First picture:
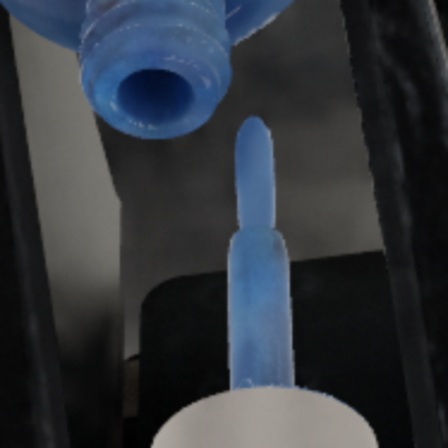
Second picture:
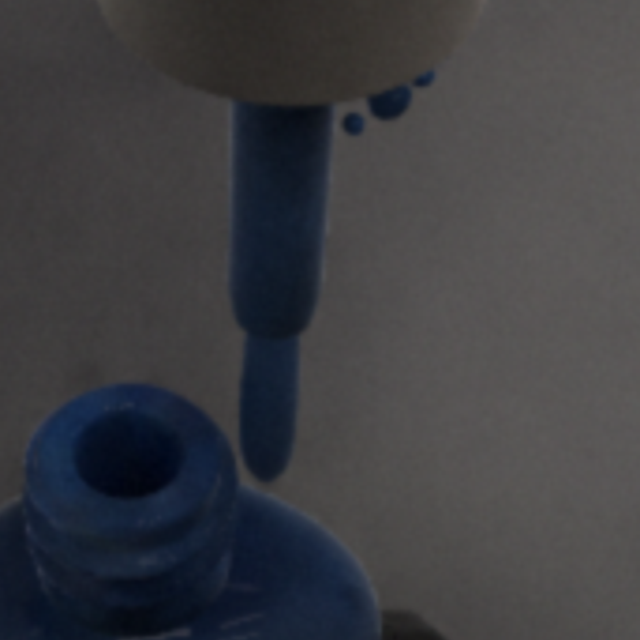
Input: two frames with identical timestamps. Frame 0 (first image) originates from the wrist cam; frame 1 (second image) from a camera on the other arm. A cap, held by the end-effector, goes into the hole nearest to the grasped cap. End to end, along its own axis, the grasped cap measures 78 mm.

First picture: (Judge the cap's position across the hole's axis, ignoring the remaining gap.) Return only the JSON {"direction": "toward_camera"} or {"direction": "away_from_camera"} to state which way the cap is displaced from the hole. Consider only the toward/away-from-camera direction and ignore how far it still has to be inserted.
{"direction": "away_from_camera"}
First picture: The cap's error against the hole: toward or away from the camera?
Away
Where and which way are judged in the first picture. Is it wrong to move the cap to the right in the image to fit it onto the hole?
Yes
